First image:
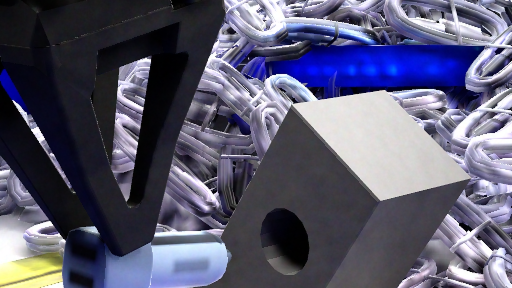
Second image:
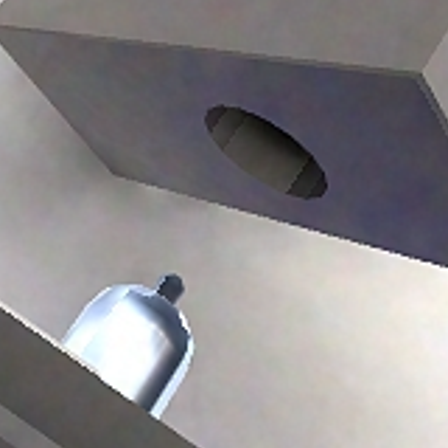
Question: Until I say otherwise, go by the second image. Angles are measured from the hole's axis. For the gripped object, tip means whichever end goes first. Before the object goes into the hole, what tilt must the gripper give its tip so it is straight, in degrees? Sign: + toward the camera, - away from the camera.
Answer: +7.9°
